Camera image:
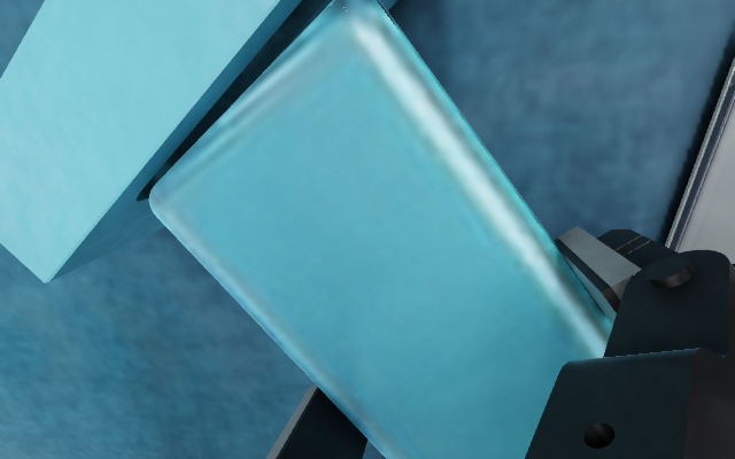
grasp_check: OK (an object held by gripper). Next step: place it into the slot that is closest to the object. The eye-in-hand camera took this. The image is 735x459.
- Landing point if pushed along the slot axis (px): [229, 94]
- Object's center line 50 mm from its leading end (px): [377, 260]
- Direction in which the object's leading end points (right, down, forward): [-0.65, -0.74, -0.18]
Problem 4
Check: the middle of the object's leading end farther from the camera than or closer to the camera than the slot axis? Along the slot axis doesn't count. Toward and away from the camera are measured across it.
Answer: Closer
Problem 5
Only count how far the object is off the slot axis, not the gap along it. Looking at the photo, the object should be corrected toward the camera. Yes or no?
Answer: No
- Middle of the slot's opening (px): [230, 98]
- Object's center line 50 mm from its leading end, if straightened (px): [380, 259]
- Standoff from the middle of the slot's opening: 2 mm
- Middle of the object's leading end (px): [235, 101]
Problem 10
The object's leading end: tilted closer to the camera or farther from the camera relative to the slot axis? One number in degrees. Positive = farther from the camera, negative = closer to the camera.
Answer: -2
